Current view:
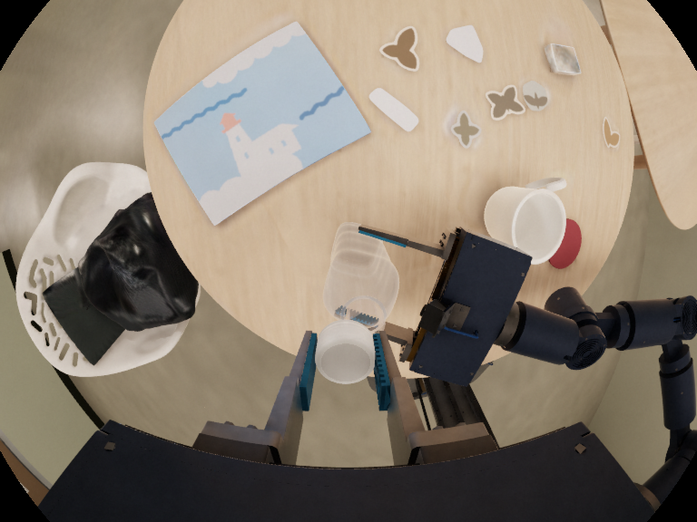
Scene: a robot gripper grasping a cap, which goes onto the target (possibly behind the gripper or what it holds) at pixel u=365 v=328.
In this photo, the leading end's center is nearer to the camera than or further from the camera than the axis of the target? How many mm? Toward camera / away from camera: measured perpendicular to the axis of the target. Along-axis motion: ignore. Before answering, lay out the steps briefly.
Leading end at (345, 341), target at (365, 328)
Gap along the axis ≈ 21.3 mm
Pushed straight on, it lands at (345, 322)
Its miss has a component of 6.6 px nearer to the camera
Scale that way ≈ 1.26 px/mm
Offset = 6.6 / 1.26 = 5.2 mm
Answer: nearer, 5.2 mm
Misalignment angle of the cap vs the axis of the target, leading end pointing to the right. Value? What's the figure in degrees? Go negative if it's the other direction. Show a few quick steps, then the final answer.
Leading end at (345, 341)
20 mm back along its center line: (345, 361)
If it were straight, that would be at (345, 362)
The difference has a component of 0.4 px to the right
At about 1.88 px/mm, that's 0.4 / 1.88 = 0.2 mm
Its tail end leans asin(0.2 / 20) = 1° that way, so its leading end points to the left
Answer: -1
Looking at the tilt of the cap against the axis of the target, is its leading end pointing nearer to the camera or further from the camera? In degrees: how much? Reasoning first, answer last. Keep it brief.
If it were straight, the cap would be seen about 36° from end-on
It's seen about 34° from end-on
Its tail end leans 36 - 34 = 2° nearer to the camera, so its leading end points further from the camera
Answer: further, 2°
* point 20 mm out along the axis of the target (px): (367, 346)
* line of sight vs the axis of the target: 33°
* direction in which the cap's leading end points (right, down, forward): [-0.01, -0.29, 0.96]
